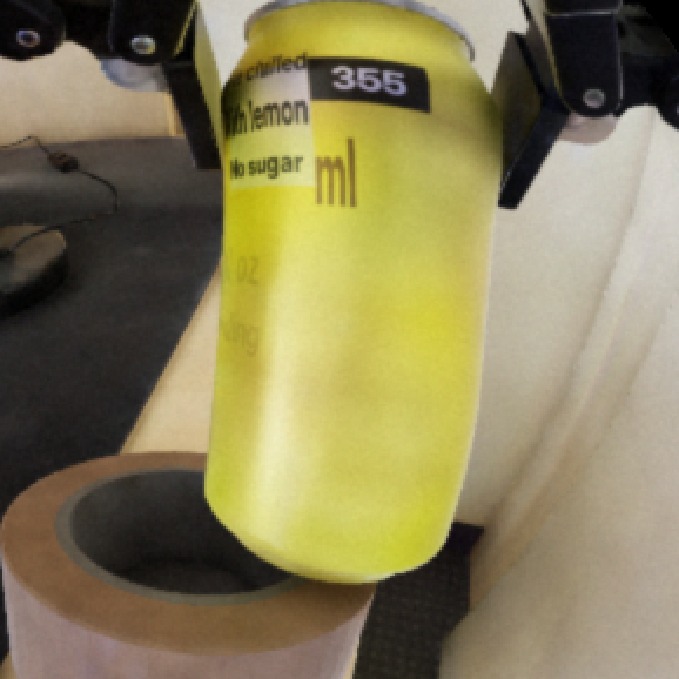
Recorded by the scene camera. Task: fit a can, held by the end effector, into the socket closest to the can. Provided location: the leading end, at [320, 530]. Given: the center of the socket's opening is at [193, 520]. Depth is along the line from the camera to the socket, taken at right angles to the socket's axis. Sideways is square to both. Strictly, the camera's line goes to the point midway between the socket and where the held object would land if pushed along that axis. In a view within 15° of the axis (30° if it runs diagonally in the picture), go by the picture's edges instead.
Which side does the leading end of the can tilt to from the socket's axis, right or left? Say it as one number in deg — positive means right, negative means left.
-1
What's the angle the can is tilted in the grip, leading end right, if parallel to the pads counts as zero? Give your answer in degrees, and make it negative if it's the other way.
-1
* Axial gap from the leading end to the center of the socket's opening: 2.2 mm
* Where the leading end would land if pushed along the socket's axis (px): [318, 537]
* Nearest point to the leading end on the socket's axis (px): [194, 513]
